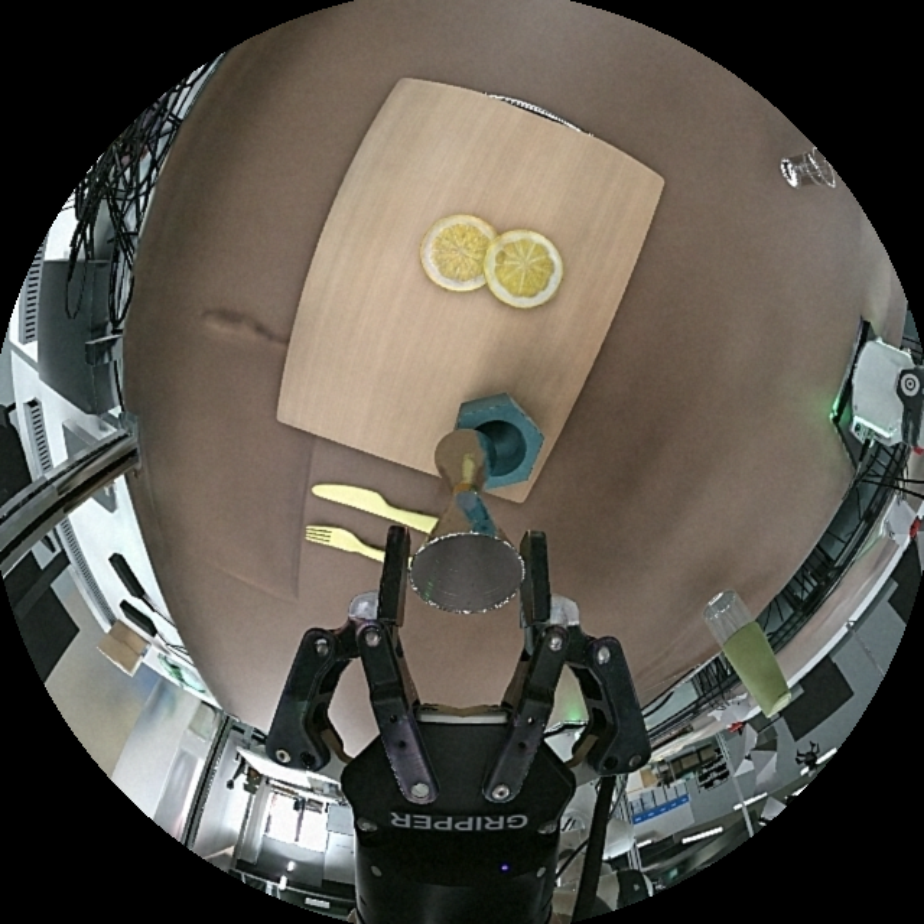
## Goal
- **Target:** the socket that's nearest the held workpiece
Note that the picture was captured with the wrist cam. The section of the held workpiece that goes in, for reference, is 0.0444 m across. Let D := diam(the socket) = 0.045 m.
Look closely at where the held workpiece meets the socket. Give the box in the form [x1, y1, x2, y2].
[290, 300, 570, 580]
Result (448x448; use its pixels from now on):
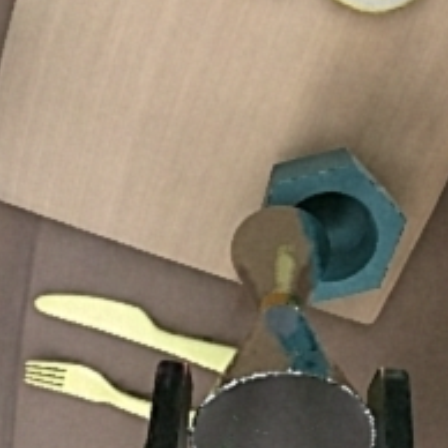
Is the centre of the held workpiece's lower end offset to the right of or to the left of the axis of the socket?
left
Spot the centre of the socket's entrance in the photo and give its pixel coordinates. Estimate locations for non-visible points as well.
(329, 238)
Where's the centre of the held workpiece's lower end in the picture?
(280, 252)
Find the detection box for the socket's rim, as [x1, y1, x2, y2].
[280, 191, 377, 282]
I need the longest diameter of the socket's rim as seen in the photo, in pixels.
98 px
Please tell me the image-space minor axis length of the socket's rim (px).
90 px
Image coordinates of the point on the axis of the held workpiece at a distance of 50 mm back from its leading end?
(281, 311)
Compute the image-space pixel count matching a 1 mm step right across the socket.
2.2
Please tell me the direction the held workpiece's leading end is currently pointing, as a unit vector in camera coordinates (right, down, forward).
[0.00, -0.43, 0.90]
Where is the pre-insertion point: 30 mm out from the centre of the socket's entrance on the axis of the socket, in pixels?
(336, 267)
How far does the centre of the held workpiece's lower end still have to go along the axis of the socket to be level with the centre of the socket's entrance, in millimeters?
Hard to tell at this size: about 0 to 13 mm. A closer look would help.
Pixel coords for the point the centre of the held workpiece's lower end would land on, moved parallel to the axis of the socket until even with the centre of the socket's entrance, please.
(280, 244)
